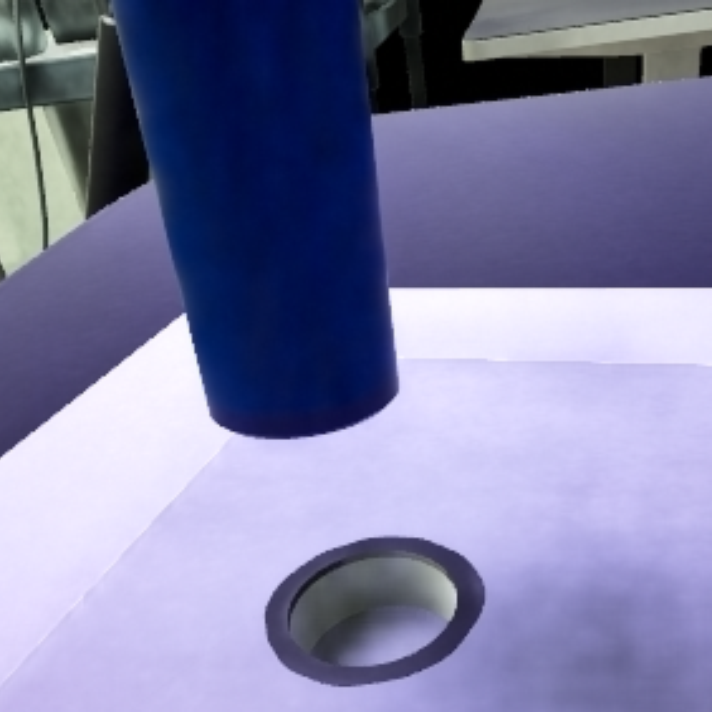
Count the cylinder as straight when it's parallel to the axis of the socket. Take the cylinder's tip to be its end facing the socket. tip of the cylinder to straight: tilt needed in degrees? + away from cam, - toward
+5°

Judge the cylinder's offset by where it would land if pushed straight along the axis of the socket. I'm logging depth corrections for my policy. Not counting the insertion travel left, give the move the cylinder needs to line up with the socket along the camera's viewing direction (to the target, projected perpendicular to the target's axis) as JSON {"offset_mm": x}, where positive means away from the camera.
{"offset_mm": -2}

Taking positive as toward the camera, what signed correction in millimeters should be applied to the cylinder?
+2 mm

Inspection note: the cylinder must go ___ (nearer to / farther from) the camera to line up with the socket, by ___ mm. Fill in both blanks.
Nearer to, 2 mm

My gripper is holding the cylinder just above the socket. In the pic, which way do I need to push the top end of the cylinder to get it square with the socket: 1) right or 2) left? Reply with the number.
2

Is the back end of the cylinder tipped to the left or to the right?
right

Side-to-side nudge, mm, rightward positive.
2 mm

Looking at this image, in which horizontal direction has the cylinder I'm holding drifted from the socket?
To the left.
